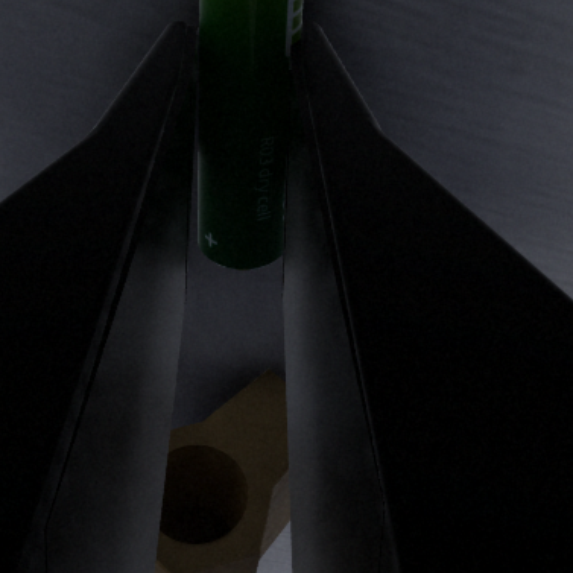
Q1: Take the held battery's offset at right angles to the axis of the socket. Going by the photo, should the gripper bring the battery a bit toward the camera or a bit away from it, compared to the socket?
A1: A bit toward the camera, 7 mm.
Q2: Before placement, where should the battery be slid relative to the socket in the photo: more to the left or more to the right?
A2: It should be slid more to the left.
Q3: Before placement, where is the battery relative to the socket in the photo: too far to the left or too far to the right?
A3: It's too far to the right.
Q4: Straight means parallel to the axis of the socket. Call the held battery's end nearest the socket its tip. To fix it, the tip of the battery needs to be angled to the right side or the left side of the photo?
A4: It needs to be angled to the left side.
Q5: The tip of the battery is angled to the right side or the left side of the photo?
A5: It is angled to the right side.
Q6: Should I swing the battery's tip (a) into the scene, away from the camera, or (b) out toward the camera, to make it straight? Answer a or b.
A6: a
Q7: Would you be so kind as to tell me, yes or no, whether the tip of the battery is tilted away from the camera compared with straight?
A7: No
